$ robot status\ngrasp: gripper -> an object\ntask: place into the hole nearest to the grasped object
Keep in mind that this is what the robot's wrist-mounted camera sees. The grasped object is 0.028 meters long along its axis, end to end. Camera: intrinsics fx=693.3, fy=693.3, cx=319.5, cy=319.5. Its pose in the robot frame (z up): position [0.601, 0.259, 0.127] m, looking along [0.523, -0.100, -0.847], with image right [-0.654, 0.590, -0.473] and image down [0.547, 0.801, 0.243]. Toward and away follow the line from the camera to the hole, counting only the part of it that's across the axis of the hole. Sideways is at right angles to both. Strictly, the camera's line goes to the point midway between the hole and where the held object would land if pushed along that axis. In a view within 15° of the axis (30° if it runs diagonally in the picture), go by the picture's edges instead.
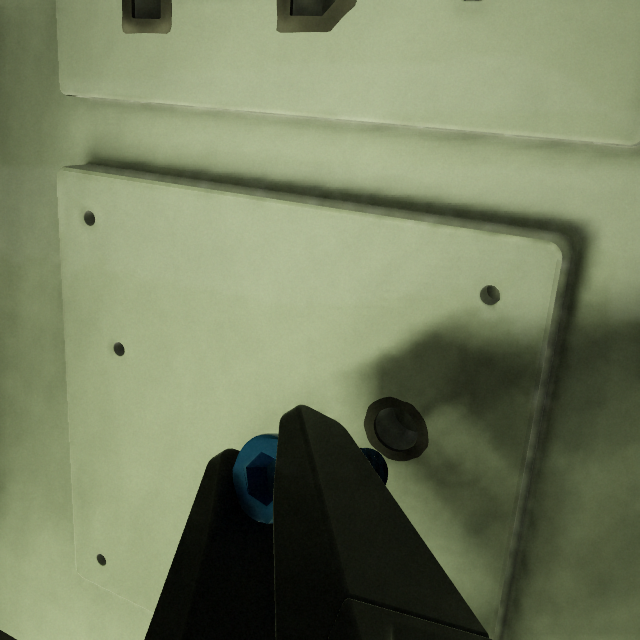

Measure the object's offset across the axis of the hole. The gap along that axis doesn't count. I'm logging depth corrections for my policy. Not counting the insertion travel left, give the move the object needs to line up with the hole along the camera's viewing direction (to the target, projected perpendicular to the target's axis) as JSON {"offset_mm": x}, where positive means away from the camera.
{"offset_mm": -4.4}

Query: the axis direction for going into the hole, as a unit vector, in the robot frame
[0.00, 0.00, -1.00]

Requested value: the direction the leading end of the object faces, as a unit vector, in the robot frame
[0.09, 0.39, -0.92]

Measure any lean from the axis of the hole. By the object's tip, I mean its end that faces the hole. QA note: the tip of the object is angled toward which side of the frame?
Right

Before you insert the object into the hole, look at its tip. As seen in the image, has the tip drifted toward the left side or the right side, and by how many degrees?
The right side, 21 degrees

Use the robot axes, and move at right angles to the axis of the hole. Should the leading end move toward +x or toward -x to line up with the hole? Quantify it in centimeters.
-x, 0.40 cm

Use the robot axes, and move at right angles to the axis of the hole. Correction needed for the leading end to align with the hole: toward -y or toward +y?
-y

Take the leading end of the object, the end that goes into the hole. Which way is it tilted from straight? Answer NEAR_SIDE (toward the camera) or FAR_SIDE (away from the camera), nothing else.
FAR_SIDE

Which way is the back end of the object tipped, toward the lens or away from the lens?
Toward the lens

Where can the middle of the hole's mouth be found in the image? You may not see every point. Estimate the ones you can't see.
[395, 429]

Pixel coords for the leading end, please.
[369, 471]

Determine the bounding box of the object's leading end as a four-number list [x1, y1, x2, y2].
[350, 447, 389, 495]

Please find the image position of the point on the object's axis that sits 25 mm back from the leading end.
[277, 477]

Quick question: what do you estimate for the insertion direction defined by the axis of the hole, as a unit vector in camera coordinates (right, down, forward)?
[0.47, -0.24, 0.85]

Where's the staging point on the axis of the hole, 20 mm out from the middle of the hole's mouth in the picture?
[348, 476]

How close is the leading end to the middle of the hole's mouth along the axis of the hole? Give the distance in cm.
0.90 cm

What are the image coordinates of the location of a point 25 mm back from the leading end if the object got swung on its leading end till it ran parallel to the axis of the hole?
[299, 543]
